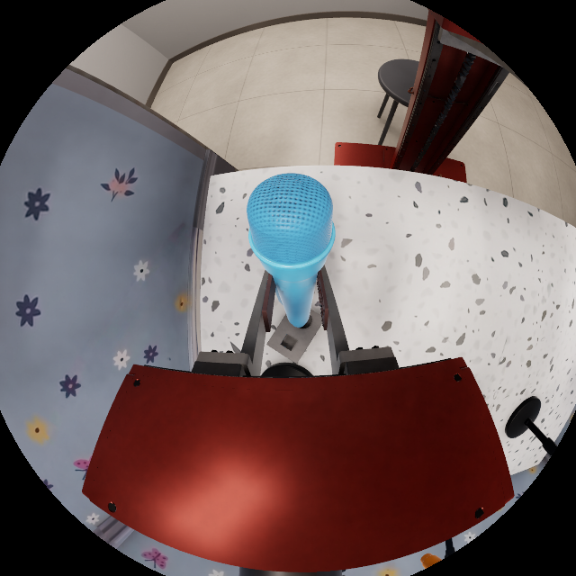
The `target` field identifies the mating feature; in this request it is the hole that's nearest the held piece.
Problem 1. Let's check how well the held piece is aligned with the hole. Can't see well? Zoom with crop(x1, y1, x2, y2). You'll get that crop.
crop(260, 260, 360, 360)
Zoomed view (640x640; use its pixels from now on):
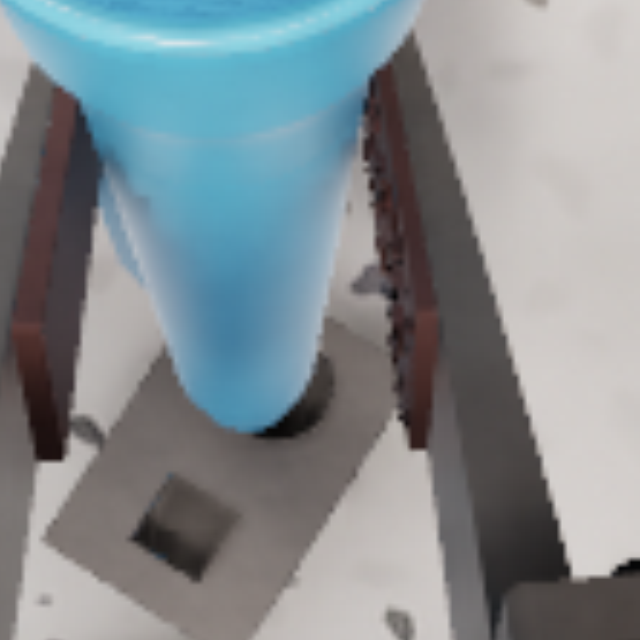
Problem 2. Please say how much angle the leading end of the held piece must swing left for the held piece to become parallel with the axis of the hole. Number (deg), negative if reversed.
0
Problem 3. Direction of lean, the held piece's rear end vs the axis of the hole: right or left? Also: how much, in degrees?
0°
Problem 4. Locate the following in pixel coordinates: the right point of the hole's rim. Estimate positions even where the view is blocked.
(334, 381)
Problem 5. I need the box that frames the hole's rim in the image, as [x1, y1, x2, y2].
[219, 325, 333, 439]
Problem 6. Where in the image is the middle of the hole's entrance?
(276, 382)
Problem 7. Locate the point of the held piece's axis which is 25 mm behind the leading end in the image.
(244, 352)
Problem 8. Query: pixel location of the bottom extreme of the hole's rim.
(277, 439)
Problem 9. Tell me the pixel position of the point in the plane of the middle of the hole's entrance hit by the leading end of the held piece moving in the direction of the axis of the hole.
(247, 384)
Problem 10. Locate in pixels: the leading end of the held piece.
(246, 383)
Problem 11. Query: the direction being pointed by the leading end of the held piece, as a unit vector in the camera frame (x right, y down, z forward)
[0.07, 0.40, 0.92]
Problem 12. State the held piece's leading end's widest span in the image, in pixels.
101
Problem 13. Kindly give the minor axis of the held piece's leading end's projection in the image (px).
96
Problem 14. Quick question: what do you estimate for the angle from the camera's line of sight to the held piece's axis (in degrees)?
15
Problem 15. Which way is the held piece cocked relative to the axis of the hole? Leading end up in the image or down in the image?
down
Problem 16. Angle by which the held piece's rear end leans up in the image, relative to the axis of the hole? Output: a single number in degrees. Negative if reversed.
11
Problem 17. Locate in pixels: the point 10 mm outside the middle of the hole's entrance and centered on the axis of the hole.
(276, 379)
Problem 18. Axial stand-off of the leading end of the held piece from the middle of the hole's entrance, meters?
Can't tell exactly from nearly end-on: roughly 0.0000 to 0.0220 m. A look from the side would help.
